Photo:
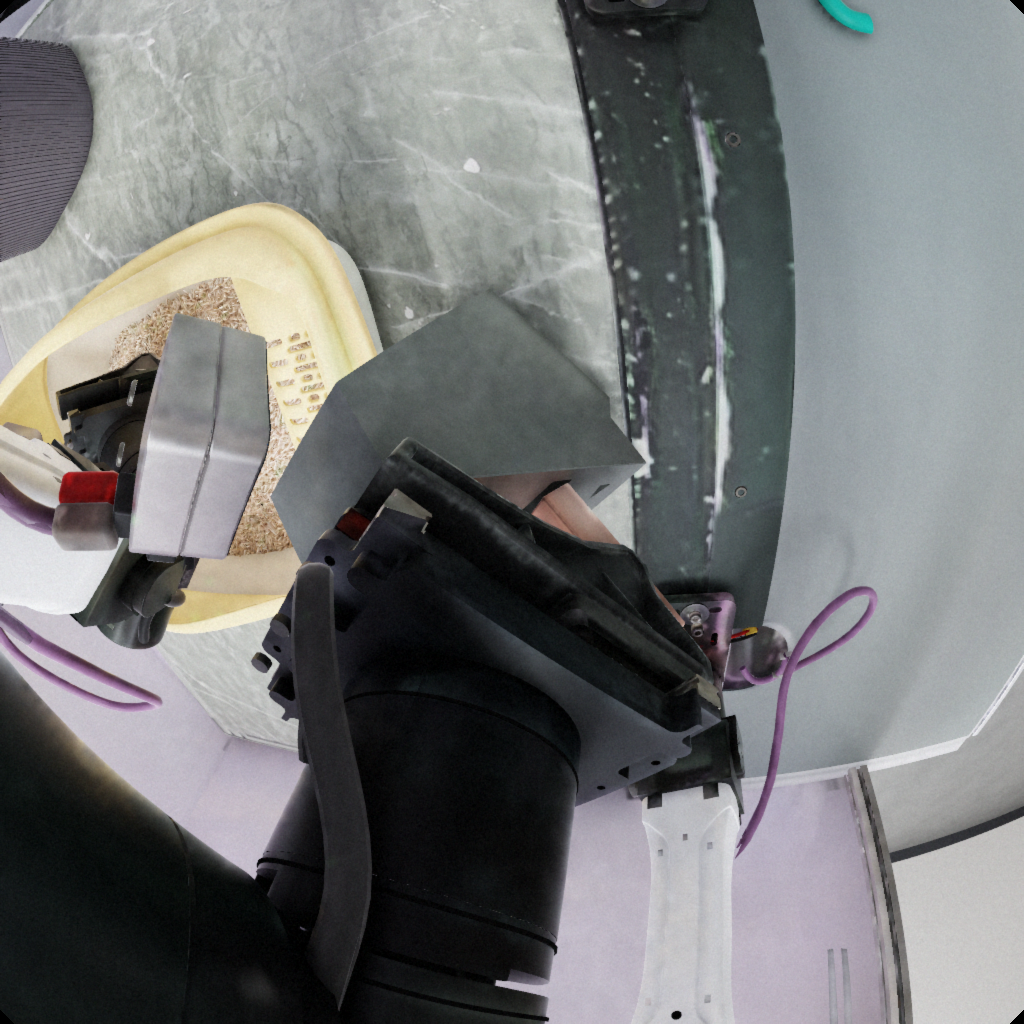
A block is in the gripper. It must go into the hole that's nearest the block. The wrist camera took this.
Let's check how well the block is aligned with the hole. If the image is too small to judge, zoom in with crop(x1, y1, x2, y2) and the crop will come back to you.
crop(500, 450, 610, 560)
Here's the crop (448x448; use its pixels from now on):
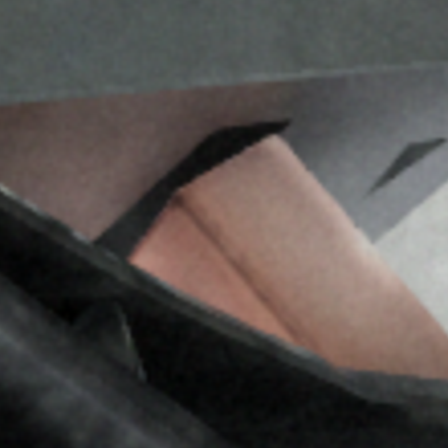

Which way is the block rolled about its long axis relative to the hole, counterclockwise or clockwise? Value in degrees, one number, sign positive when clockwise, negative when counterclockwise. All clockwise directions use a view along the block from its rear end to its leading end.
-24.7

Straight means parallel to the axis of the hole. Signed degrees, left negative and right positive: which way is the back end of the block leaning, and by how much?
+4.6°

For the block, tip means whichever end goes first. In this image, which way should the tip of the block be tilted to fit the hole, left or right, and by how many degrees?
Right, 4.6 degrees
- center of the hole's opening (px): (165, 206)
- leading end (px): (177, 224)
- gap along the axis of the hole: 2 mm
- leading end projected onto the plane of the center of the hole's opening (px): (165, 207)
